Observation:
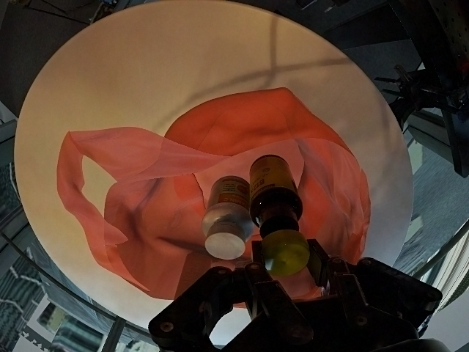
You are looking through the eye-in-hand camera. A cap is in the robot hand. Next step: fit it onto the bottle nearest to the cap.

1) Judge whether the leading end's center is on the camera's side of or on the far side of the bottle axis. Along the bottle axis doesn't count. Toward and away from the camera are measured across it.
Far side
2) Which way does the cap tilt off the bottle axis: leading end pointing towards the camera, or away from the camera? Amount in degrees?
Away, 1°
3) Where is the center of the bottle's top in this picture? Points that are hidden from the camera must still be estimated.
[279, 230]
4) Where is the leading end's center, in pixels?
[282, 248]
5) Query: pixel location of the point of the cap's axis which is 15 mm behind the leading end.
[285, 262]
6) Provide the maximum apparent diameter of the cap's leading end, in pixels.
50 px
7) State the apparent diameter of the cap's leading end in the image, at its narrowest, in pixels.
33 px
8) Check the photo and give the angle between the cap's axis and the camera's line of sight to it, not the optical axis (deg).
47°
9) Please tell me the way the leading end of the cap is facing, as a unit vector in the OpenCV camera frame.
[0.01, -0.45, 0.89]
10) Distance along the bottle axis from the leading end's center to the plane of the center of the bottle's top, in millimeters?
13.0 mm
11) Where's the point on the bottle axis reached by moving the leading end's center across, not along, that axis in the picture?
[281, 242]
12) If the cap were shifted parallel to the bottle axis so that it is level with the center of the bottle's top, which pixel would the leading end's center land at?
[280, 236]
